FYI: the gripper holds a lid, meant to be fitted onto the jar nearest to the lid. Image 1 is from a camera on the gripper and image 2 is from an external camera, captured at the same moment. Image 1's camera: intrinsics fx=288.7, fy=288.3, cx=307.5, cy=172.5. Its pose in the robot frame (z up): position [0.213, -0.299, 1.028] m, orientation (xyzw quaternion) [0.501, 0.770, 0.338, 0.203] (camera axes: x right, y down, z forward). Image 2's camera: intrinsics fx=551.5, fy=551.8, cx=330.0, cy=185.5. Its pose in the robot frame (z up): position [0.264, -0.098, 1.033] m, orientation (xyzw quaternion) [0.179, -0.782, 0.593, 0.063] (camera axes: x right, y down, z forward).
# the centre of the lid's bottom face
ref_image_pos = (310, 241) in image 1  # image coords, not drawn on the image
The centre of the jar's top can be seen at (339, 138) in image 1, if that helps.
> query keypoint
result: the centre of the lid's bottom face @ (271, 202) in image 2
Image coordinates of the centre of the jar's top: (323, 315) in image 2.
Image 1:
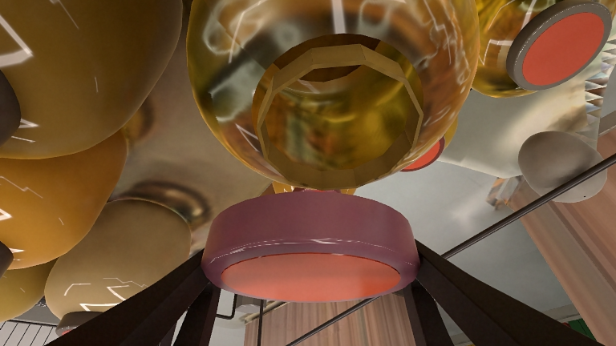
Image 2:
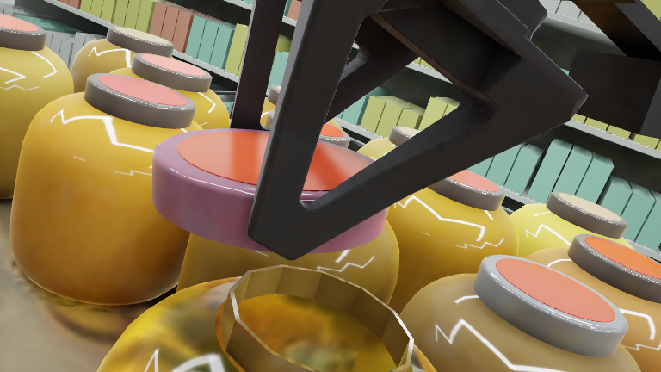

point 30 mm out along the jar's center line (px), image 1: (349, 200)
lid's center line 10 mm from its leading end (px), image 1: (310, 268)
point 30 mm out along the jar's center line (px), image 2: (353, 233)
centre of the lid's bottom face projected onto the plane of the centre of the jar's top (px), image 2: (246, 283)
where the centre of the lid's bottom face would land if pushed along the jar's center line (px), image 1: (308, 182)
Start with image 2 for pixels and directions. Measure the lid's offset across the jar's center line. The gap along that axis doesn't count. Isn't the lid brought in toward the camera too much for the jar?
No
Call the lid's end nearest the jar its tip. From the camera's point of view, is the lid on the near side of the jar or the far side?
The far side.
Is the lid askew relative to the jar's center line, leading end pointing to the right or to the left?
right
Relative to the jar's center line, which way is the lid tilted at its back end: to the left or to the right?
left
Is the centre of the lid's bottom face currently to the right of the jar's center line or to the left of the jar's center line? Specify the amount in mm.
left, 27.0 mm
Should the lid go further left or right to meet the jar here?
right
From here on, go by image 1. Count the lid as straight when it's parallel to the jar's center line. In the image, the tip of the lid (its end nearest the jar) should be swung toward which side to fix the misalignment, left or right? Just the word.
left
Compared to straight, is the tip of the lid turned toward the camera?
Yes
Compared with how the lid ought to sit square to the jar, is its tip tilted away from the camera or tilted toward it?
Toward it
